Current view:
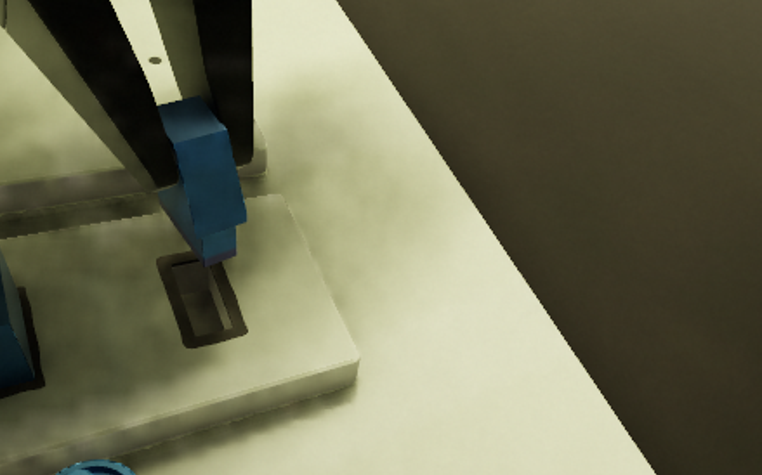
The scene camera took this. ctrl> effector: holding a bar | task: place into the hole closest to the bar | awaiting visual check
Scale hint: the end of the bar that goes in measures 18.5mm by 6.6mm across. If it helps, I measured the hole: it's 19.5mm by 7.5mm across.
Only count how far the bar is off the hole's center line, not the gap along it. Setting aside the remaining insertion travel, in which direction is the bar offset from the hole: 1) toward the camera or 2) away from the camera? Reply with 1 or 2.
2
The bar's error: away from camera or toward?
Away from the camera.
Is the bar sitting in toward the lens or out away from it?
out
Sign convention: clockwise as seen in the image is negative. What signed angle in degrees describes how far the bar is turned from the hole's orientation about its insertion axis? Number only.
12
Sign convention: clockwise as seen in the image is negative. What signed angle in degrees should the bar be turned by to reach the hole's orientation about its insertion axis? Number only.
-12
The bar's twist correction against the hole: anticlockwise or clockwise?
The twist correction is clockwise.
